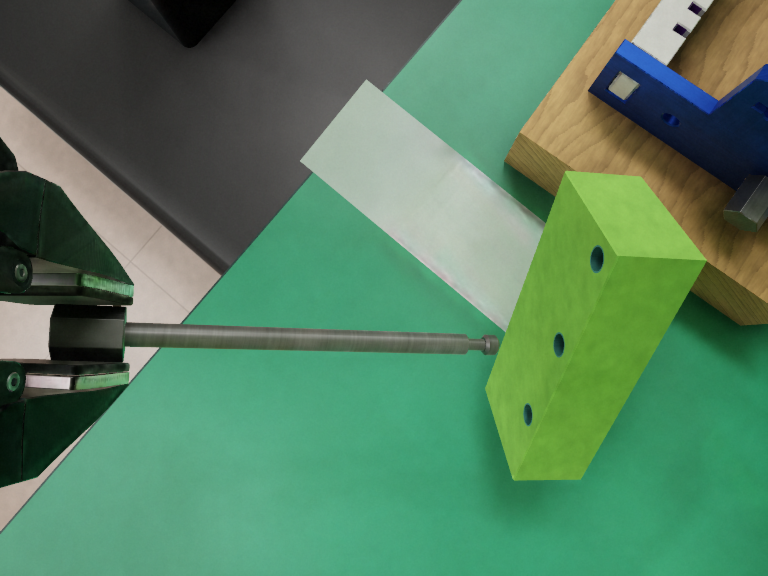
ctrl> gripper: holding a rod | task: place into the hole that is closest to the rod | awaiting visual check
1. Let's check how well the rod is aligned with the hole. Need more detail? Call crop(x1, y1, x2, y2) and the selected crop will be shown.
crop(370, 230, 600, 460)
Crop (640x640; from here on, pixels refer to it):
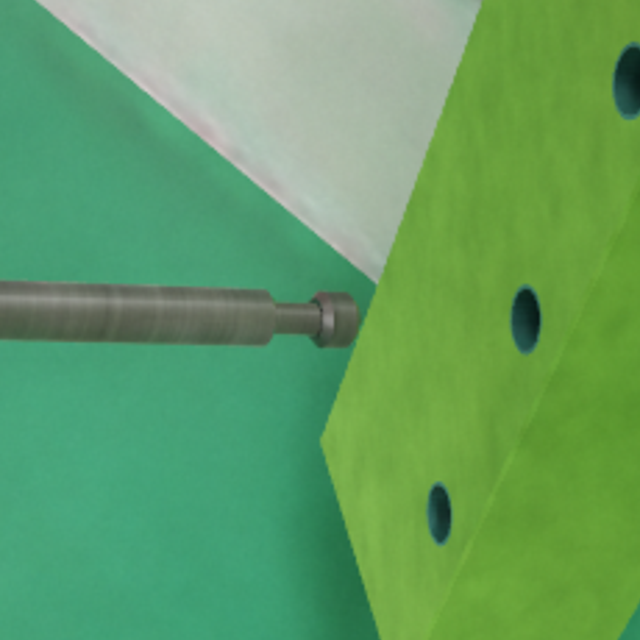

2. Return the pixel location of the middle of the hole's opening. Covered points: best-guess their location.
(525, 319)

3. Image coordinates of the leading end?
(350, 320)

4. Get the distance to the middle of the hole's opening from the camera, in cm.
20.5 cm

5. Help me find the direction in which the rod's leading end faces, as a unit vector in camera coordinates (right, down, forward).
[0.95, 0.05, 0.32]

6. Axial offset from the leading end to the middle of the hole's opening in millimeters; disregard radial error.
19 mm

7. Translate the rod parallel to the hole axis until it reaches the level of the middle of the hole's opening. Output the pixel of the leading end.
(519, 324)

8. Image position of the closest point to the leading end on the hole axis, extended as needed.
(355, 315)

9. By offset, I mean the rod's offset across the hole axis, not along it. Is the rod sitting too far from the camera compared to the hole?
Yes

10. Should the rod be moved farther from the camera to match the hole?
No

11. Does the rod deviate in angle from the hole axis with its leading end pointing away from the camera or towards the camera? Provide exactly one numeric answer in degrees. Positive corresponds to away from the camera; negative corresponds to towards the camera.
8
